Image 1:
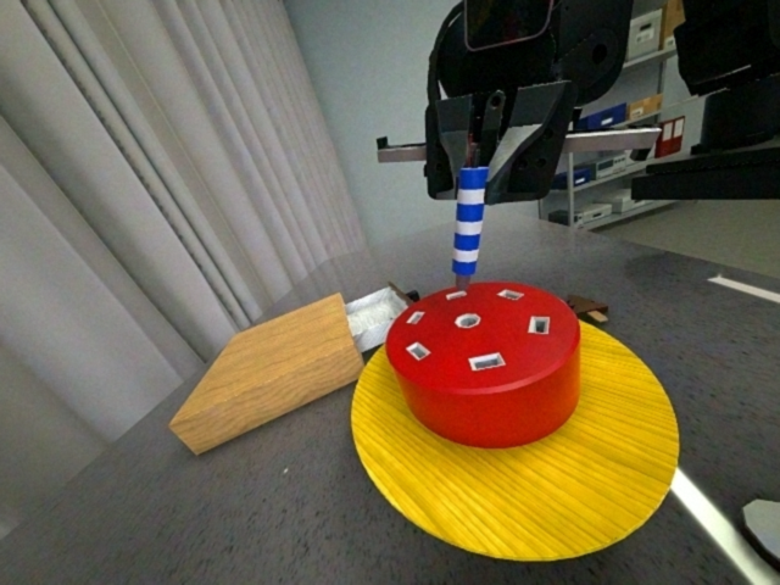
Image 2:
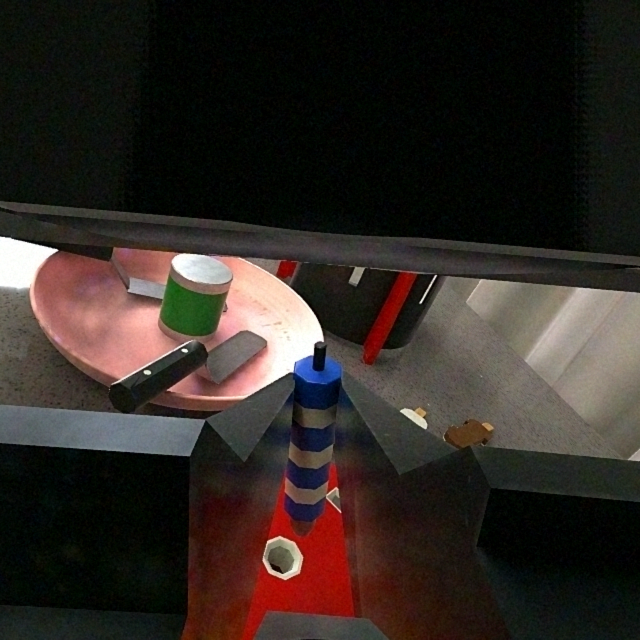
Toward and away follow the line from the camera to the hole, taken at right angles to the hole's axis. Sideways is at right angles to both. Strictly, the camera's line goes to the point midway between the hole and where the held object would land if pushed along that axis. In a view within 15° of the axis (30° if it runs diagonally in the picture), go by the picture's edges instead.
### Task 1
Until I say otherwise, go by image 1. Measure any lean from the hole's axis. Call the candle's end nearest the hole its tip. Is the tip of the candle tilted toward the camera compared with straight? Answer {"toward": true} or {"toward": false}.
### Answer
{"toward": false}

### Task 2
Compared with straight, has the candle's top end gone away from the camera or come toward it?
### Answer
Toward

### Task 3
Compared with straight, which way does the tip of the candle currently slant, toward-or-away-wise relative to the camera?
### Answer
Away from the camera

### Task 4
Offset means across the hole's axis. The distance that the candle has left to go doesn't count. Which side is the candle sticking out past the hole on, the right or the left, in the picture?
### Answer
right

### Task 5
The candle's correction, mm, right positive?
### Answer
-0.7 mm

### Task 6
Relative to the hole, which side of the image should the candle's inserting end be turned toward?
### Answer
Right

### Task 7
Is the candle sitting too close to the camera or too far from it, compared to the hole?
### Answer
Too far

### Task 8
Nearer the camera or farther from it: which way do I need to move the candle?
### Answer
Nearer the camera.
